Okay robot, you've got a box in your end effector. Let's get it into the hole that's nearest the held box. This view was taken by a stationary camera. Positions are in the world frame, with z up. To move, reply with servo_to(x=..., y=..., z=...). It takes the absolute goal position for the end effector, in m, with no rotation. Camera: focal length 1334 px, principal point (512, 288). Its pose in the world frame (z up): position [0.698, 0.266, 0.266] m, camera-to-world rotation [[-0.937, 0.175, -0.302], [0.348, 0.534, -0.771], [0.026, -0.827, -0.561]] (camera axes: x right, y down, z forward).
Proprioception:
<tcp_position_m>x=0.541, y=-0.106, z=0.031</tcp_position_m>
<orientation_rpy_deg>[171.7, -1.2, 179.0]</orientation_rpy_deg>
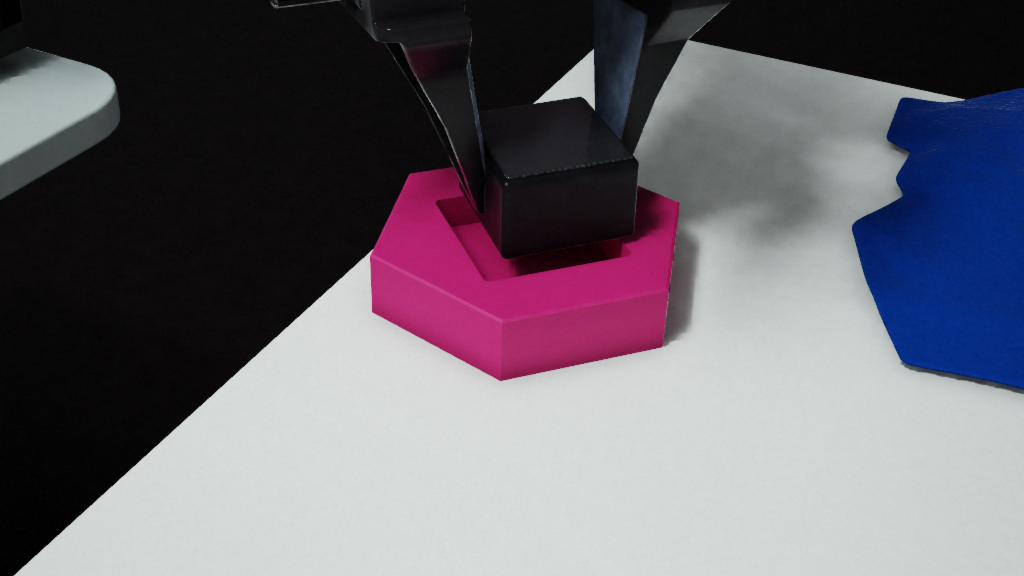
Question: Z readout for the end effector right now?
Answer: 0.031
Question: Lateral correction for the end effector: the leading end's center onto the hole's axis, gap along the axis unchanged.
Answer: servo_to(x=0.548, y=-0.101, z=0.031)
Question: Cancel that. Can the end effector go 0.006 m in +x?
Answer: servo_to(x=0.547, y=-0.106, z=0.031)
